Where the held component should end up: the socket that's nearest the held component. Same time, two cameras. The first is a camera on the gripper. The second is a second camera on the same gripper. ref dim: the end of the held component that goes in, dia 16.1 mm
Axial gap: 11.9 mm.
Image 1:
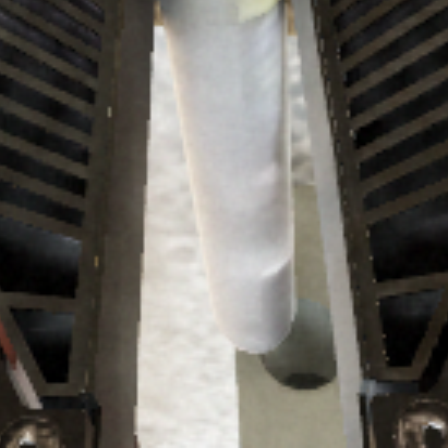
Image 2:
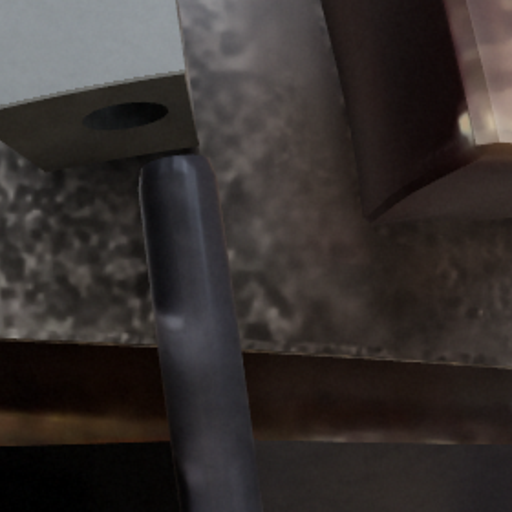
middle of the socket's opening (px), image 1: (302,343)
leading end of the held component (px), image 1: (254,315)
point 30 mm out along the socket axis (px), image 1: (297,260)
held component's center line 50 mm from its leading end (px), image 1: (241,174)
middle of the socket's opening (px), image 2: (125,116)
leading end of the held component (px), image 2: (175,164)
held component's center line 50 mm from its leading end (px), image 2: (207,411)
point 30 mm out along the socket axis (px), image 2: (144,258)
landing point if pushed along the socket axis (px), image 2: (167,109)
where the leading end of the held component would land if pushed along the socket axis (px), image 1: (258,346)
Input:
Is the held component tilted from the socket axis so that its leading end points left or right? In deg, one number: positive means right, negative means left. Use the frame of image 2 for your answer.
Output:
1
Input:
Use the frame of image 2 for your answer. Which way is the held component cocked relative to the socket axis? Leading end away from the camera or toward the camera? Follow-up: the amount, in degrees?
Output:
away, 4 degrees
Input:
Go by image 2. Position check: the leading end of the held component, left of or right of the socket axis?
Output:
right
